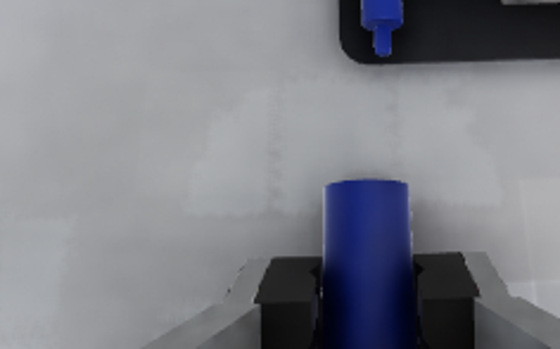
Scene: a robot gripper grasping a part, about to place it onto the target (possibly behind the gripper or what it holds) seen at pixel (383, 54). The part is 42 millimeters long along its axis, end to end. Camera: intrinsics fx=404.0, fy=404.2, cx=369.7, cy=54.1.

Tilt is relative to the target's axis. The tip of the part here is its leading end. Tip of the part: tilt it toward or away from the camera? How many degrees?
Toward, 13°

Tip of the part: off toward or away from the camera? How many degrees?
Away, 13°

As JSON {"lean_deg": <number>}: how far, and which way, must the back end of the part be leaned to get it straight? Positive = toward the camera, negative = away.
{"lean_deg": -13}

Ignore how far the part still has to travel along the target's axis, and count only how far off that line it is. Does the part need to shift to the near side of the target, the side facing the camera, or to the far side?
far

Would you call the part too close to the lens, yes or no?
Yes

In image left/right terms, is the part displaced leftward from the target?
Yes

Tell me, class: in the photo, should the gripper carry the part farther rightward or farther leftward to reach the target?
It should carry it farther rightward.

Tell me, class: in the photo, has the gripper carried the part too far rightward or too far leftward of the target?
It has carried it too far leftward.
